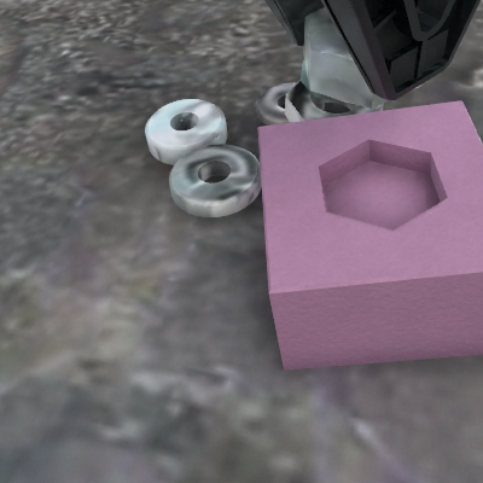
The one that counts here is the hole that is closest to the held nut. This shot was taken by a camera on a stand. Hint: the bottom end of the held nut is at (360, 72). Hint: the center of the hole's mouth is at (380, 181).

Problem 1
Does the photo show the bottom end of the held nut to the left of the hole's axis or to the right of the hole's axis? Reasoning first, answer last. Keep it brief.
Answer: Bottom at (360, 72), hole at (380, 181)
Gap along the axis ≈ 23.7 mm
Pushed straight in, it lands at (366, 171)
Its miss has a component of 13.1 px to the left
Scale that way ≈ 5.28 px/mm
Offset = 13.1 / 5.28 = 2.5 mm
Final answer: Left

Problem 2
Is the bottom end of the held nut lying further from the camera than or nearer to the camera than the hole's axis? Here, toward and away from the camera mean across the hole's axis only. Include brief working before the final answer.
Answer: Bottom at (360, 72), hole at (380, 181)
Gap along the axis ≈ 23.7 mm
Pushed straight in, it lands at (366, 171)
Its miss has a component of 10.8 px further from the camera
Scale that way ≈ 3.59 px/mm
Offset = 10.8 / 3.59 = 3.0 mm
Final answer: Further

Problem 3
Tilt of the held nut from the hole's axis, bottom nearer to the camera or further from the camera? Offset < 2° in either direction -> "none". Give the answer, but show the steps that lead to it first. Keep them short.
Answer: Bottom at (360, 72)
10 mm back along its center line: (364, 24)
If it were straight, that would be at (357, 24)
The difference has a component of 0.7 px nearer to the camera
At about 3.12 px/mm, that's 0.7 / 3.12 = 0.2 mm
Its tail end leans asin(0.2 / 10) = 1° that way, so its bottom points further from the camera
Final answer: none

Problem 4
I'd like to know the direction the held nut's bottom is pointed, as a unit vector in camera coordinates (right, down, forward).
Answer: [0.06, 0.78, 0.62]

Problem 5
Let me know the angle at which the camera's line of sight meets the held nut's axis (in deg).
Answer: 54
